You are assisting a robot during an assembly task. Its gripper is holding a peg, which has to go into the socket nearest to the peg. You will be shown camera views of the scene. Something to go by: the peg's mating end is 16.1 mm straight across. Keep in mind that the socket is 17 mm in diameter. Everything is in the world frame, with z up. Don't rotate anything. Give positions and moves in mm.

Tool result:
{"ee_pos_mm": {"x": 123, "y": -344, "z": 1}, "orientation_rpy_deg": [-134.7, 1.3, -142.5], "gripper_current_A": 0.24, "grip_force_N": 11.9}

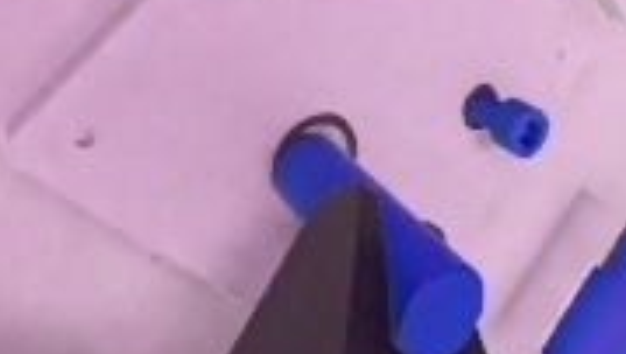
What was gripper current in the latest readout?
0.24 A

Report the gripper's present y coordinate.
-344 mm
